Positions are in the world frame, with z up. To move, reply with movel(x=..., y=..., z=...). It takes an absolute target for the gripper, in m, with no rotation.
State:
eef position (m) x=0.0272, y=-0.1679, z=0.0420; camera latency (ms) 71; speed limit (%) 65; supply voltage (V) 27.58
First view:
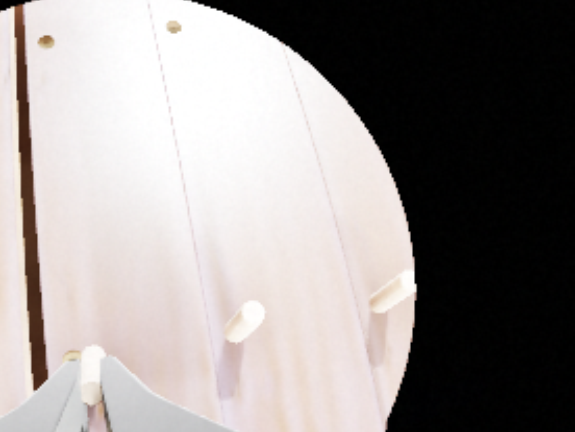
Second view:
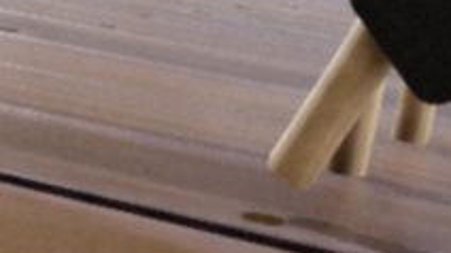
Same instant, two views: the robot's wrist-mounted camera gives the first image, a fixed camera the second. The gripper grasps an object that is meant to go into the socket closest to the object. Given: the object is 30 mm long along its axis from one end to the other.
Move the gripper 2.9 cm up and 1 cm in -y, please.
movel(x=0.0272, y=-0.1779, z=0.0710)
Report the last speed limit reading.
65%
